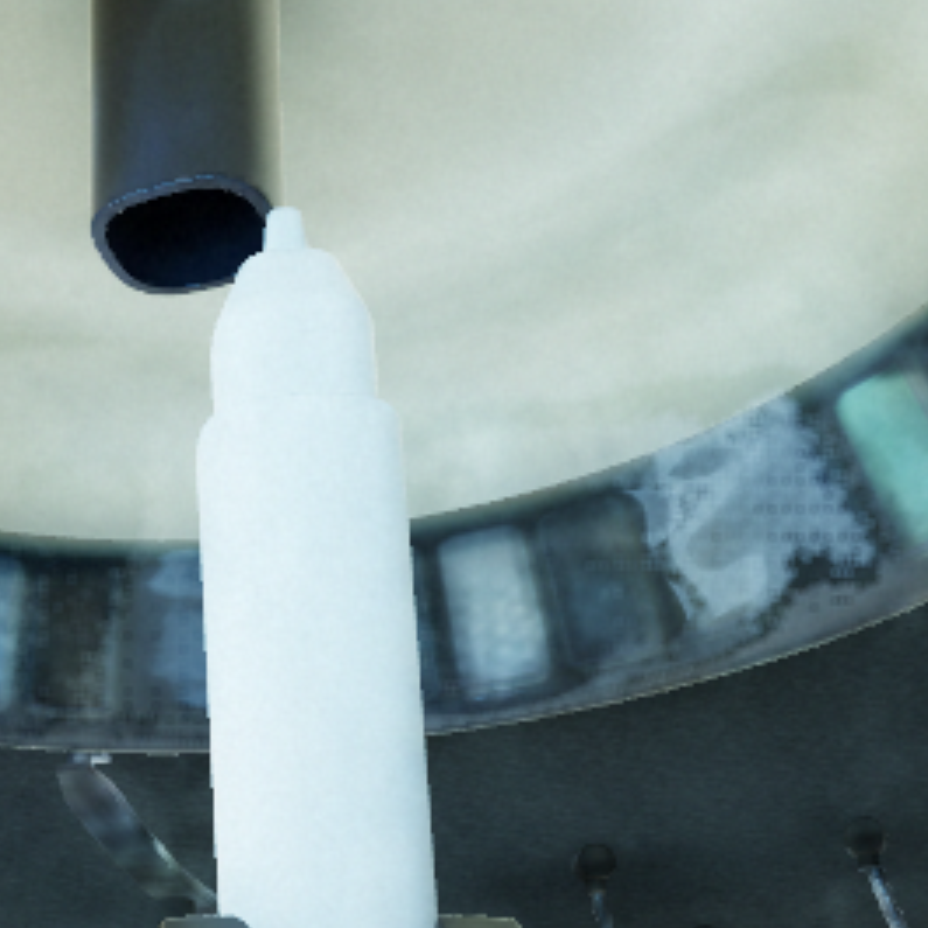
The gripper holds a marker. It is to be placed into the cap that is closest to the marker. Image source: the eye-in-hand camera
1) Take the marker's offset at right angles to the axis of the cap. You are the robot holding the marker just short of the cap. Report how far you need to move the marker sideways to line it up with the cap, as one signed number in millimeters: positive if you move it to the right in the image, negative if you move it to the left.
-9.0 mm
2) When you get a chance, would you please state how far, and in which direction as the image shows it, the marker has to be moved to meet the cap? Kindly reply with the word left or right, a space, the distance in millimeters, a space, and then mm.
left 9.0 mm
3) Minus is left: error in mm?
9.0 mm
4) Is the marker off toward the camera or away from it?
toward
